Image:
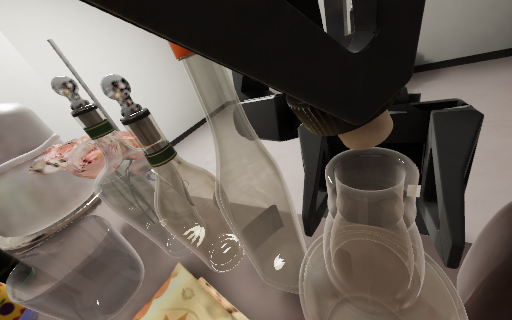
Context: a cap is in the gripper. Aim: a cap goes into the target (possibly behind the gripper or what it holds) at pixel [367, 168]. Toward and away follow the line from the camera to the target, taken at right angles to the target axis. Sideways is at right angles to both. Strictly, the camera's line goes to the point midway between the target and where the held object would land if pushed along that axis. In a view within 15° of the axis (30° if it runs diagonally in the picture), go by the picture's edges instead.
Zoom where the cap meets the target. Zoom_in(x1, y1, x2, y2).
zoom_in(290, 80, 440, 230)
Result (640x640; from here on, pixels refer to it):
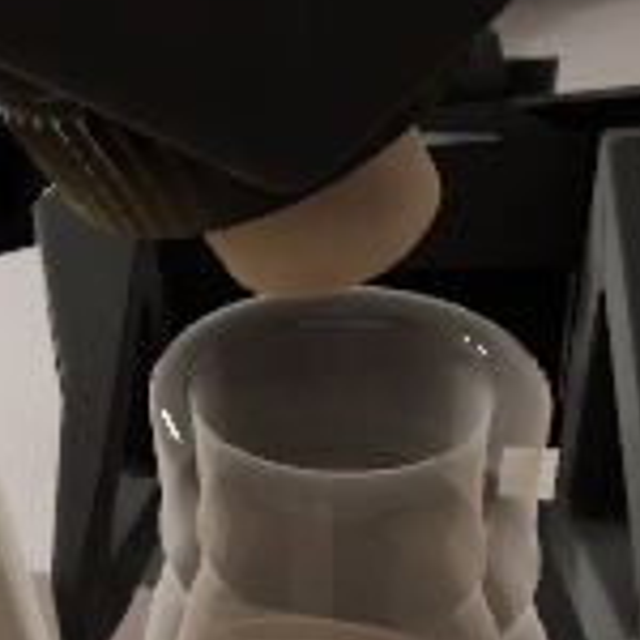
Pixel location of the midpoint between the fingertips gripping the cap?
[214, 55]
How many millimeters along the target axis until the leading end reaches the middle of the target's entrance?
14.9 mm
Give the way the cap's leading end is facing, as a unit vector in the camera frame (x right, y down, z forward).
[0.65, 0.58, 0.48]
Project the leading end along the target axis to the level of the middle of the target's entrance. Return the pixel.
[329, 376]
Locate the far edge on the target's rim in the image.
[328, 304]
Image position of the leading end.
[328, 227]
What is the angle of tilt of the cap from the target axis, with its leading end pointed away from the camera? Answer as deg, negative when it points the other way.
16
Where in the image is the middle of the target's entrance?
[328, 377]
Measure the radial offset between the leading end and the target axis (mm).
0.2
